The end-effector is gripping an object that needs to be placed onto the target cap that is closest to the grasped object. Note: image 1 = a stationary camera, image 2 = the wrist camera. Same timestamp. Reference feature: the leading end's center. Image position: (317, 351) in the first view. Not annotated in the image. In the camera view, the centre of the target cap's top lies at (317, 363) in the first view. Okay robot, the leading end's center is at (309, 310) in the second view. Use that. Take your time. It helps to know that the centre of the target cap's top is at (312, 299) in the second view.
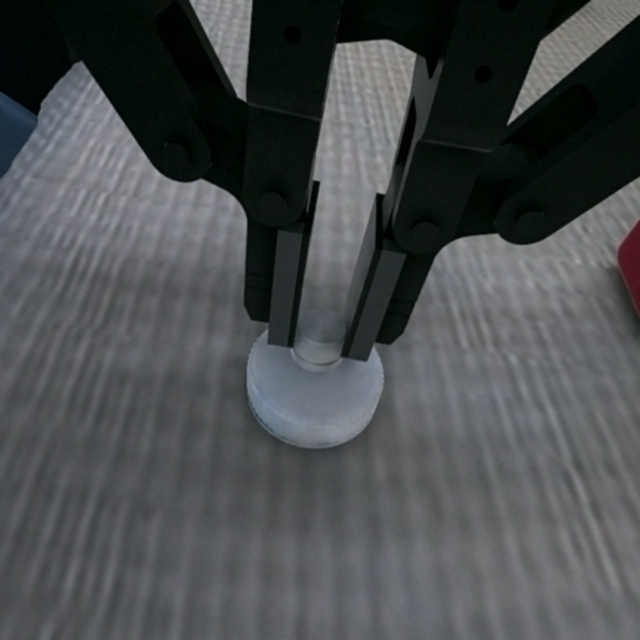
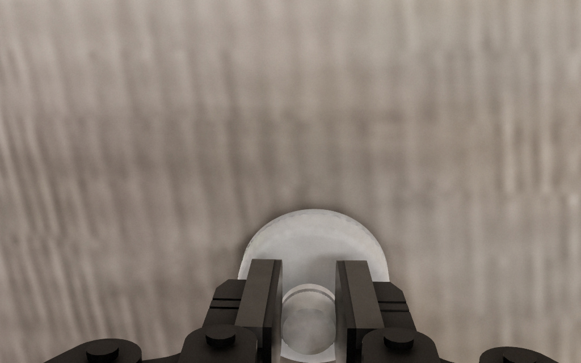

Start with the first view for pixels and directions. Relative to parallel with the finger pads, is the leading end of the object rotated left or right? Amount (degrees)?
right, 1°
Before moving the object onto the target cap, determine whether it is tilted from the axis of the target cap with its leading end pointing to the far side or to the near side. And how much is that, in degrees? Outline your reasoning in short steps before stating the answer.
Leading end at (317, 351)
10 mm back along its center line: (322, 326)
If it were straight, that would be at (321, 327)
The difference has a component of 0.9 px to the far side
At about 3.02 px/mm, that's 0.9 / 3.02 = 0.3 mm
Its tail end leans asin(0.3 / 10) = 2° that way, so its leading end points to the near side
Answer: near side, 2°
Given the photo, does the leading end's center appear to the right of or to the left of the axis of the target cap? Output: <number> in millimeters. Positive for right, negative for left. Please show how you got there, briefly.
Leading end at (317, 351), target cap at (317, 363)
Gap along the axis ≈ 5.5 mm
Pushed straight on, it lands at (314, 363)
Its miss has a component of 2.3 px left
Scale that way ≈ 3.63 px/mm
Offset = 2.3 / 3.63 = 0.6 mm
Answer: -0.6
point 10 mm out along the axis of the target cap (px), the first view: (321, 341)
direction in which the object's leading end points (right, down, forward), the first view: [-0.13, 0.66, 0.74]
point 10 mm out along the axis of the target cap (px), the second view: (311, 320)
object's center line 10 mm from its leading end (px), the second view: (308, 331)
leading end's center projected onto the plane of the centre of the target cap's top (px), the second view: (310, 299)
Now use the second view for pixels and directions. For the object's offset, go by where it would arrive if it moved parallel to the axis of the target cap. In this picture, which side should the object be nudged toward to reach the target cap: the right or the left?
It should be nudged toward the right.
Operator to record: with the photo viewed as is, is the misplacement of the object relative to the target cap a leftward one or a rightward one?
Leftward
